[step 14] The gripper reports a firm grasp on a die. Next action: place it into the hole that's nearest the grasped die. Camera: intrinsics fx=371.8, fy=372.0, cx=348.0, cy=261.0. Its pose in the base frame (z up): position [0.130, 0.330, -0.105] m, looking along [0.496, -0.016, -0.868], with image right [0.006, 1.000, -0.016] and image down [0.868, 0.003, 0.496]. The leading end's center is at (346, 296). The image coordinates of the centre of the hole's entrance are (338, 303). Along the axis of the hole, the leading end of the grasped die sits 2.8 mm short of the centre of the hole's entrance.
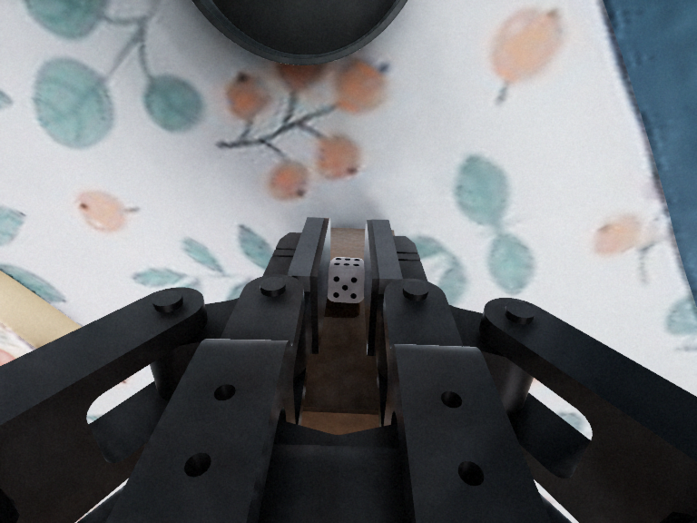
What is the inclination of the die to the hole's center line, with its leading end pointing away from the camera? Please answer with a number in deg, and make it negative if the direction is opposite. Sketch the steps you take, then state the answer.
Leading end at (346, 296)
10 mm back along its center line: (346, 268)
If it were straight, that would be at (346, 270)
The difference has a component of 2.5 px further from the camera
At about 1.64 px/mm, that's 2.5 / 1.64 = 1.5 mm
Its back end leans asin(1.5 / 10) = 9° that way, so its leading end points nearer to the camera
Final answer: -9
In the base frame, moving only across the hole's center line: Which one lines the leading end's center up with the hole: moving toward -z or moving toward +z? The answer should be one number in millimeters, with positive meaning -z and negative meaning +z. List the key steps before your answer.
Move to the right ≈ -2.5 mm, along [0.03, 1.00, -0.02]
Move further from the camera ≈ -0.1 mm, along [0.00, -0.02, -1.00]
z: -2.5 × -0.02 + -0.1 × -1.0 = 0.2 mm
Final answer: -0.2
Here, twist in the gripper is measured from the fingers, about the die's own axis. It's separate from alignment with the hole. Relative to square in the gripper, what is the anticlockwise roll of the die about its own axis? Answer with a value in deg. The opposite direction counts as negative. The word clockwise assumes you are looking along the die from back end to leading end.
-4
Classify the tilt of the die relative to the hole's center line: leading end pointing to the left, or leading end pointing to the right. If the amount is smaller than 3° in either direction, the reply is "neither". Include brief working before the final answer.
Leading end at (346, 296)
10 mm back along its center line: (346, 268)
If it were straight, that would be at (346, 270)
The difference has a component of 0.0 px to the right
At about 3.19 px/mm, that's 0.0 / 3.19 = 0.0 mm
Its back end leans asin(0.0 / 10) = 0° that way
Final answer: neither
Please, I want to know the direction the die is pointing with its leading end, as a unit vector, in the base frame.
[0.99, -0.03, 0.15]
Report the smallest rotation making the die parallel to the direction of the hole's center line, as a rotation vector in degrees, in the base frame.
[0, 9, 0]
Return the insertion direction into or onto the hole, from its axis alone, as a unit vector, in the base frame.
[1.00, -0.03, 0.00]
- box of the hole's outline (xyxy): [314, 290, 360, 318]
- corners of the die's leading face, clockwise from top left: (330, 288), (364, 290), (363, 306), (326, 304)
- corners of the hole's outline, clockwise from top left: (318, 290), (360, 292), (359, 318), (314, 316)
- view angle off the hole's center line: 54°
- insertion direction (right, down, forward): [-0.03, 0.87, 0.50]
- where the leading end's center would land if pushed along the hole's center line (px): (345, 303)
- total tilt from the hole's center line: 9°
